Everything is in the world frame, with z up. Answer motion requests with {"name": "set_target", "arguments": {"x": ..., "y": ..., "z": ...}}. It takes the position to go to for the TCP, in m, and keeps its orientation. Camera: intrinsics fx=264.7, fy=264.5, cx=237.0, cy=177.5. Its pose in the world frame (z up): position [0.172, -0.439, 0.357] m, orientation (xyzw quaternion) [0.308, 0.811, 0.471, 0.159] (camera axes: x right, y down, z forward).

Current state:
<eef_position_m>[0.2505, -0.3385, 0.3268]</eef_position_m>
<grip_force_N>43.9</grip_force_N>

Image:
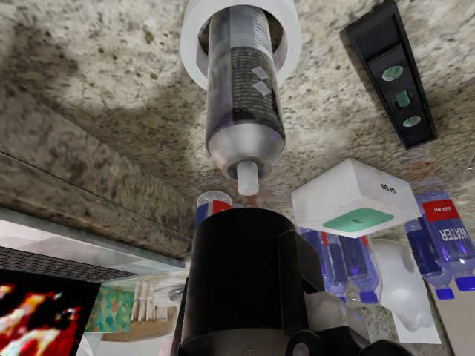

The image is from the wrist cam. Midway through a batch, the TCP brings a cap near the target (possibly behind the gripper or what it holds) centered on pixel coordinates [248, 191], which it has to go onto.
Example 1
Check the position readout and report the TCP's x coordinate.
0.2505 m
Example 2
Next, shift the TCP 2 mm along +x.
{"name": "set_target", "arguments": {"x": 0.2525, "y": -0.3385, "z": 0.3268}}
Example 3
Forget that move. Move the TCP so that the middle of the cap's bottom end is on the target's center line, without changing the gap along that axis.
{"name": "set_target", "arguments": {"x": 0.2510, "y": -0.3330, "z": 0.3268}}
